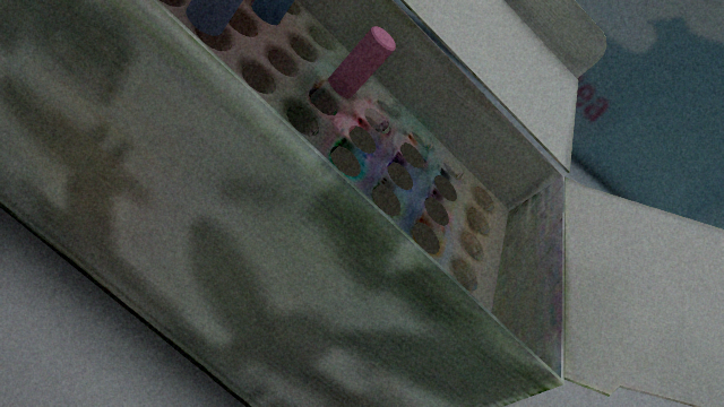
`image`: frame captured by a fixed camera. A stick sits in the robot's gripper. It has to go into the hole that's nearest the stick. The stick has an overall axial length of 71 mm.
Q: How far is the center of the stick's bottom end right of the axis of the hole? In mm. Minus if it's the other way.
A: -3.2
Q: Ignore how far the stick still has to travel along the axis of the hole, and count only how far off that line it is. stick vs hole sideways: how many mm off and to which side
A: 3.2 mm, left
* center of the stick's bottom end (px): (204, 20)
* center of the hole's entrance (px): (213, 36)
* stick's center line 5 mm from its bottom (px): (215, 3)
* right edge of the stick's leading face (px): (222, 32)
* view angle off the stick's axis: 58 degrees
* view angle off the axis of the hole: 57 degrees
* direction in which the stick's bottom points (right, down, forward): [-0.63, 0.52, 0.58]
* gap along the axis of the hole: 2.0 mm
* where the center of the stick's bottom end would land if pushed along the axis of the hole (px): (200, 27)
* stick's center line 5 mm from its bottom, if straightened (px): (214, 3)
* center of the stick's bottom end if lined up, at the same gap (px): (217, 29)
